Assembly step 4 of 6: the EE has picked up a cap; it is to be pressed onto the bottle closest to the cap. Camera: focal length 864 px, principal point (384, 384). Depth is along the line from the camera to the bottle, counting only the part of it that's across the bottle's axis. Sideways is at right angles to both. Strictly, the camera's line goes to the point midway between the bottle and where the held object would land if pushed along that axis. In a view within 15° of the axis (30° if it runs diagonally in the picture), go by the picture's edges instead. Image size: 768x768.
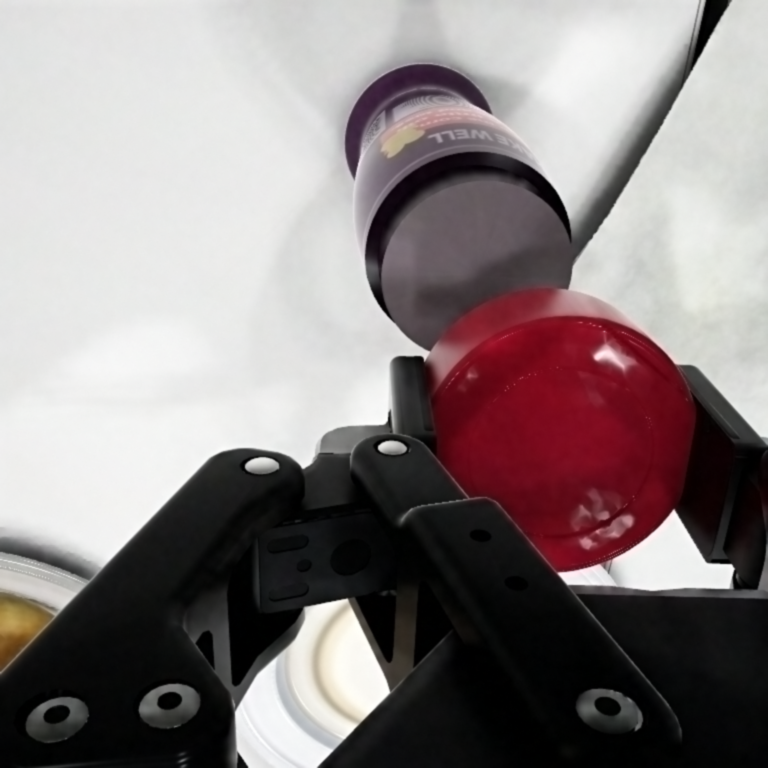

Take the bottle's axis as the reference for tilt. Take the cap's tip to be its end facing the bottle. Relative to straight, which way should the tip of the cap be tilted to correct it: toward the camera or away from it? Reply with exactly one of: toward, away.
toward
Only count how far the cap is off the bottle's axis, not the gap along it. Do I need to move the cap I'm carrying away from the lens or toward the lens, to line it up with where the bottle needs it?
I need to move it toward the lens.
